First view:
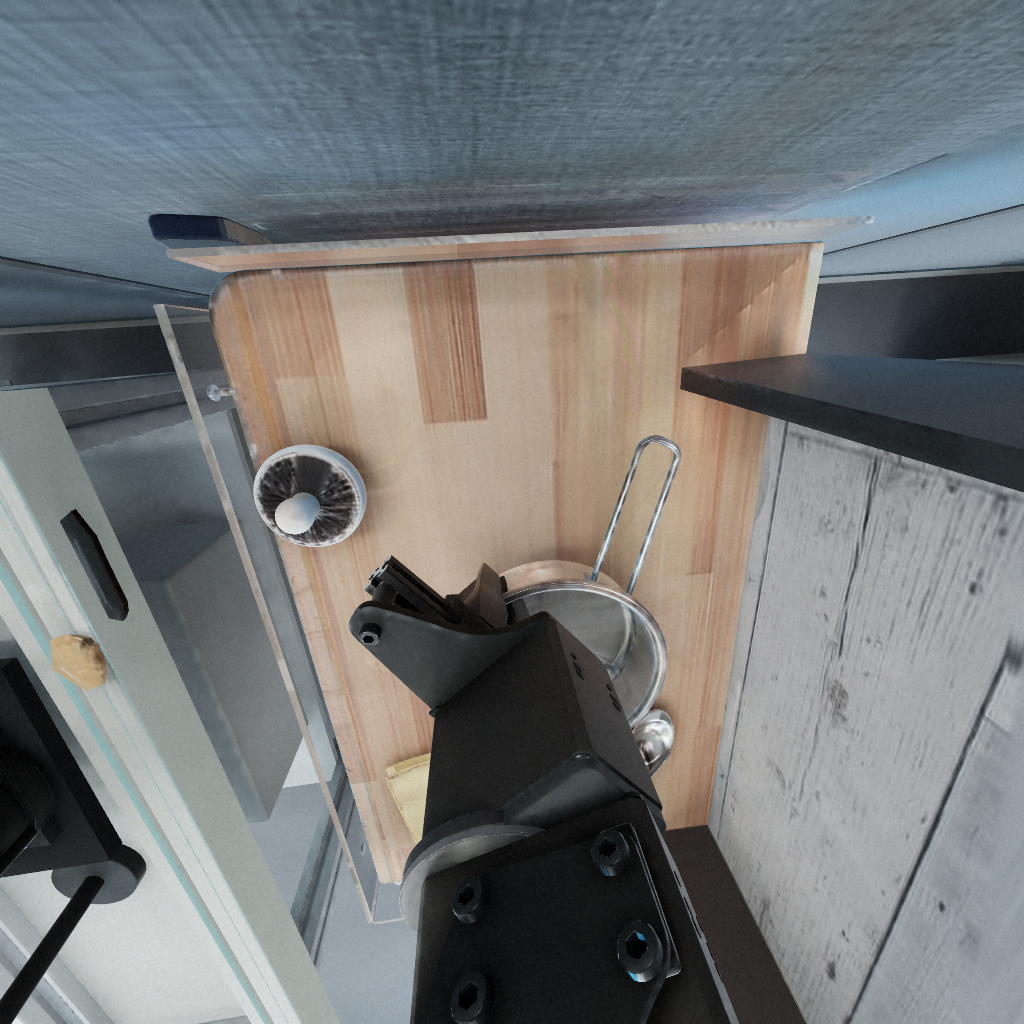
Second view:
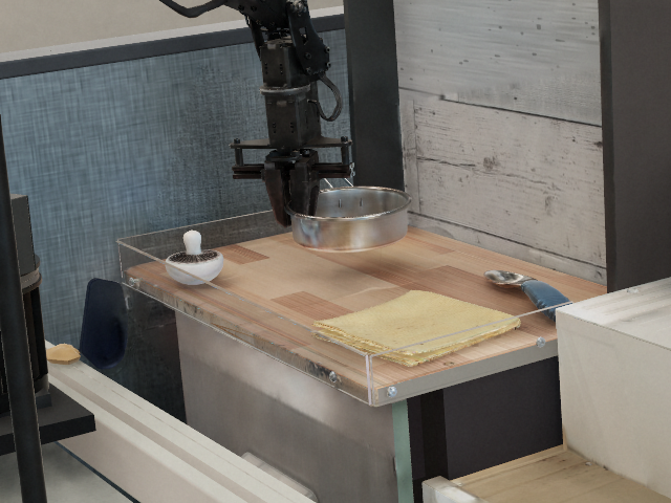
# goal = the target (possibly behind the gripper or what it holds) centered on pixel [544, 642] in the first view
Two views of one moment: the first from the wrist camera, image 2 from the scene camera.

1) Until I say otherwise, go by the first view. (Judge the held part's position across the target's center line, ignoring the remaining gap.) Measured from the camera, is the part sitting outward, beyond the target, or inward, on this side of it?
Inward
